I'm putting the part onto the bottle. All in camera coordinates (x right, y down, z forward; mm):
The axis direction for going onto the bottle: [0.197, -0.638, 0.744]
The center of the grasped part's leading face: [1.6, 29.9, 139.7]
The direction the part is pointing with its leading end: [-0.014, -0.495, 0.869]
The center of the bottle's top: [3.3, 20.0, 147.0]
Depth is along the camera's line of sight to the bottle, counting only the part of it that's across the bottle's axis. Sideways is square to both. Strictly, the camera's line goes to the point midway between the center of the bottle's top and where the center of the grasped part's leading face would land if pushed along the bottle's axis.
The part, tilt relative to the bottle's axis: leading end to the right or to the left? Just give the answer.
left
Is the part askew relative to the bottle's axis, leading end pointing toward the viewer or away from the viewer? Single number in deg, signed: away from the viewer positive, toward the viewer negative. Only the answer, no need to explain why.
12.7
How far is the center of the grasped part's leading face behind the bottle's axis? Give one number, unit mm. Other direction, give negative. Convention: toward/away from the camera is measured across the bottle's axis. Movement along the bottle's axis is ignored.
3
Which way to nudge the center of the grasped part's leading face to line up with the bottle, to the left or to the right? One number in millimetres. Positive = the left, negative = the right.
1
